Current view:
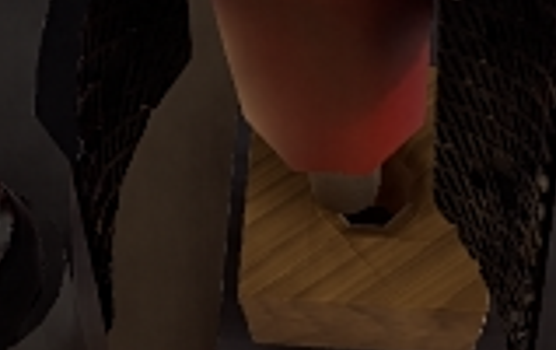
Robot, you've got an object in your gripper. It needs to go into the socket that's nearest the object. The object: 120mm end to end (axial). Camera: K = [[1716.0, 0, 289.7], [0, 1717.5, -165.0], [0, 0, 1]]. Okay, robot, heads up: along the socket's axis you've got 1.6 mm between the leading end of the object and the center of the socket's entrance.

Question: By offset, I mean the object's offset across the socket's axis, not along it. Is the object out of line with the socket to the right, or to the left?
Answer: left
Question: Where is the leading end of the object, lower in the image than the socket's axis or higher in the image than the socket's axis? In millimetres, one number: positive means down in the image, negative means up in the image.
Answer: +0.4
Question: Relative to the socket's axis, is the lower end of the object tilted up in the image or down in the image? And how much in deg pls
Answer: 1 degree up
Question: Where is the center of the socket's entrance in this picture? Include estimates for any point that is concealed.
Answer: (369, 180)
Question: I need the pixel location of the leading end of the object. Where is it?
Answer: (345, 181)
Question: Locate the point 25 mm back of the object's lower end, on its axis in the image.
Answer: (339, 126)
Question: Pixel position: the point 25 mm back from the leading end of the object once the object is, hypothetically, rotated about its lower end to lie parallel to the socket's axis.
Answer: (343, 124)
